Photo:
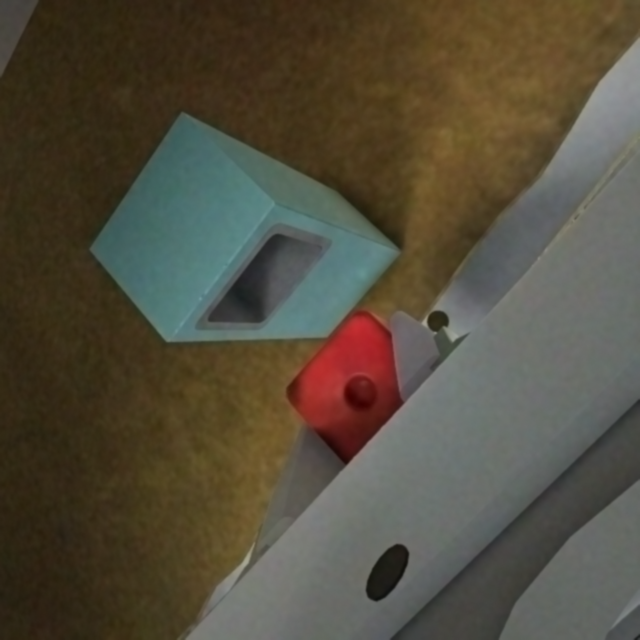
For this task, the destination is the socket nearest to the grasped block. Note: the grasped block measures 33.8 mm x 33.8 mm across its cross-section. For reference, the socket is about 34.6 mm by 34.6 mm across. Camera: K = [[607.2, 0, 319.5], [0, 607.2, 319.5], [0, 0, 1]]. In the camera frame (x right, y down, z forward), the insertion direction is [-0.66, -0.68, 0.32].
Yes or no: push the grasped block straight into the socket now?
No. Turn the grasped block 9° anticlockwise, as seen from its tail end. Then push it straight in.

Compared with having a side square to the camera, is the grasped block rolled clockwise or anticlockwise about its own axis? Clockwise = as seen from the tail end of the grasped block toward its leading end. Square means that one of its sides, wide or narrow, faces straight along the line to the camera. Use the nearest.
anticlockwise

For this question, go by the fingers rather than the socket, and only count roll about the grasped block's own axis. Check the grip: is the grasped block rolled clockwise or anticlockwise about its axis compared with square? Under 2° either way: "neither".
clockwise

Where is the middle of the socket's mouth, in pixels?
[267, 282]

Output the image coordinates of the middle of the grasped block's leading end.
[335, 353]

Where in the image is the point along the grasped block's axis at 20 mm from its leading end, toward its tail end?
[382, 400]

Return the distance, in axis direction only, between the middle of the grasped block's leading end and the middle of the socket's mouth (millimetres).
32 mm

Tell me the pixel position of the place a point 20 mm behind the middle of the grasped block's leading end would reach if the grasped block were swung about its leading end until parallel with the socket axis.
[382, 401]

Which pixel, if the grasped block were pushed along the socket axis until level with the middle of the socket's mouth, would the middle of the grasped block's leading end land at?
[267, 282]

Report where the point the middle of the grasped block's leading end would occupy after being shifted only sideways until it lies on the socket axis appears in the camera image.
[335, 353]

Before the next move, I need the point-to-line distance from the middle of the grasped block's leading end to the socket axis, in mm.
0 mm
